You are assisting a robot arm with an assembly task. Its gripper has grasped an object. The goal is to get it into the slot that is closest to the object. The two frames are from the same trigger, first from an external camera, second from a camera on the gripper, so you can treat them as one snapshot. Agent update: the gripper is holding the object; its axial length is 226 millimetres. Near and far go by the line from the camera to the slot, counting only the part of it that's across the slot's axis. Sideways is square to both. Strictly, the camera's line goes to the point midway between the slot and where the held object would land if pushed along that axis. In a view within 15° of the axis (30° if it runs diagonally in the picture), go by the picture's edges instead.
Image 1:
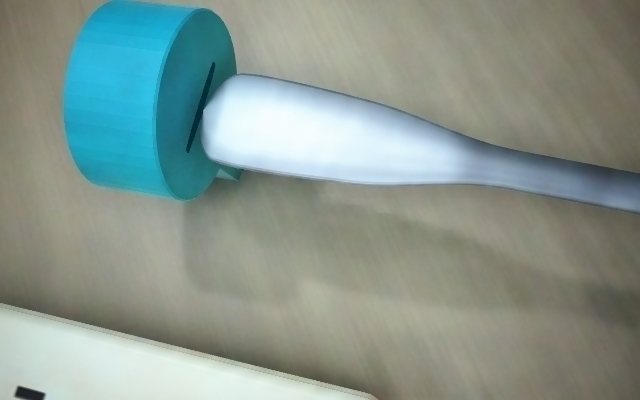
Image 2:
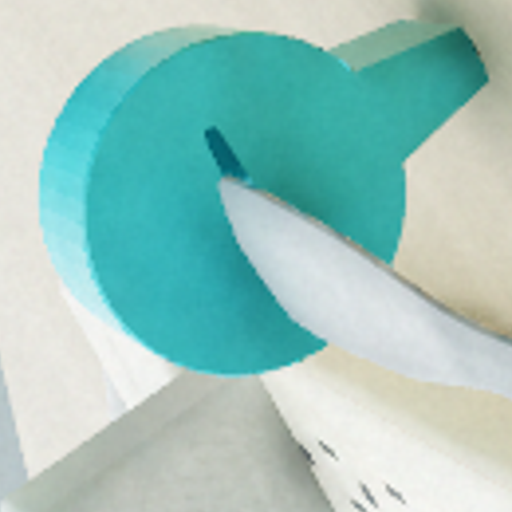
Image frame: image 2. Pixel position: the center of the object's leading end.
(244, 240)
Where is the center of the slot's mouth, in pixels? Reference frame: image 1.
(201, 106)
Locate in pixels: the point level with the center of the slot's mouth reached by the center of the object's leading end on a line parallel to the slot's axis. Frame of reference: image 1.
(192, 109)
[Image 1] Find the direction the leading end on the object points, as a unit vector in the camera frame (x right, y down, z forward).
[-0.95, -0.23, 0.23]
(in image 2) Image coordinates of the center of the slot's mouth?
(251, 204)
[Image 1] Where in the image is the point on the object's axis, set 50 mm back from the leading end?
(421, 158)
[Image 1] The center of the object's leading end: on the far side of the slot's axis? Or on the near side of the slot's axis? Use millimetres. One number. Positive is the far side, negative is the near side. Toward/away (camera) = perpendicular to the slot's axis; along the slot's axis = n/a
-4.5
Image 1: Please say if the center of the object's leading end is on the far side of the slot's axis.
No
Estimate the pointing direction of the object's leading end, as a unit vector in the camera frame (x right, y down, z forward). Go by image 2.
[-0.51, -0.03, 0.86]
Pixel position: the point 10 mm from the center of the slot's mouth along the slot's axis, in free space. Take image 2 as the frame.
(279, 214)
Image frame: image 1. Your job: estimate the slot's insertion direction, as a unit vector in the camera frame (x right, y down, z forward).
[-0.96, -0.16, 0.24]
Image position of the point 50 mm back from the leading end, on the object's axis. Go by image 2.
(431, 321)
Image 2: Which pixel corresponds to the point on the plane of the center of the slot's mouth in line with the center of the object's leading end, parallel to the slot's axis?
(236, 237)
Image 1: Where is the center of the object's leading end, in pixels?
(204, 111)
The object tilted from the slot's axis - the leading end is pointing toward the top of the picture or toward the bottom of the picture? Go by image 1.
Up
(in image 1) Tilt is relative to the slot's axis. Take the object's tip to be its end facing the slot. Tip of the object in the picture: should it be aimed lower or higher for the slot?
lower
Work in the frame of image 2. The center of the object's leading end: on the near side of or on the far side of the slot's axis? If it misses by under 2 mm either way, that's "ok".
ok
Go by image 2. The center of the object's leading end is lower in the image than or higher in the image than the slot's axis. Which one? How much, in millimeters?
Lower, 4.6 mm
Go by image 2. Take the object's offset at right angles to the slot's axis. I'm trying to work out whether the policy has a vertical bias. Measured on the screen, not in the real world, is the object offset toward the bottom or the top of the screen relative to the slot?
Bottom
